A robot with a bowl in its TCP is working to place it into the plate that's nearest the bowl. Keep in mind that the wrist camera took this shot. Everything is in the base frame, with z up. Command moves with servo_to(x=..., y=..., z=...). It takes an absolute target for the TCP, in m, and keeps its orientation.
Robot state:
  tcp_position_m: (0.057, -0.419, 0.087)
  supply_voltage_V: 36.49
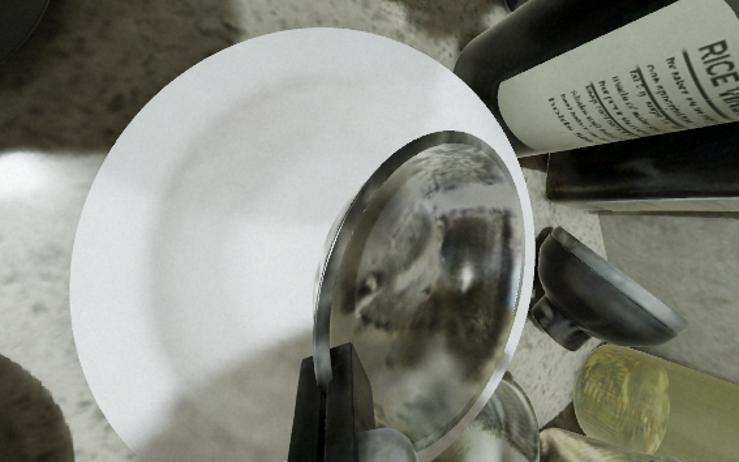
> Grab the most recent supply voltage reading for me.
36.49 V

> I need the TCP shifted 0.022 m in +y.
servo_to(x=0.057, y=-0.397, z=0.087)
